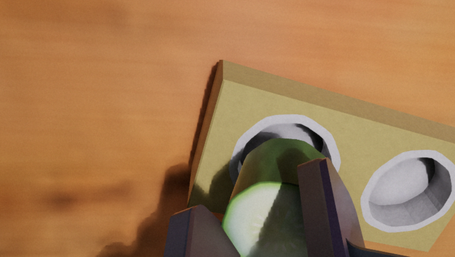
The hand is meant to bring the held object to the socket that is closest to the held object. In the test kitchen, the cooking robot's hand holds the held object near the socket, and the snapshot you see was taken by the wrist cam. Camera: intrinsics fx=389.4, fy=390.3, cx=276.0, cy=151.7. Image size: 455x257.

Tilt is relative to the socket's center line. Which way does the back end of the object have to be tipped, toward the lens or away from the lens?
Away from the lens

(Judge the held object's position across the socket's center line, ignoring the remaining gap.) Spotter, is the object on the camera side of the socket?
Yes

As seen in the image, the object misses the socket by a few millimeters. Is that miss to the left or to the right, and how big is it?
To the left, 0.7 mm

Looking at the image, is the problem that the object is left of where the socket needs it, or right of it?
It's left of it.

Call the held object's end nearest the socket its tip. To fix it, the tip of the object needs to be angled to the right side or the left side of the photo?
It needs to be angled to the left side.

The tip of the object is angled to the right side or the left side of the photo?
It is angled to the right side.

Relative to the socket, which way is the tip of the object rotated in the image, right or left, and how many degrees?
Right, 13 degrees
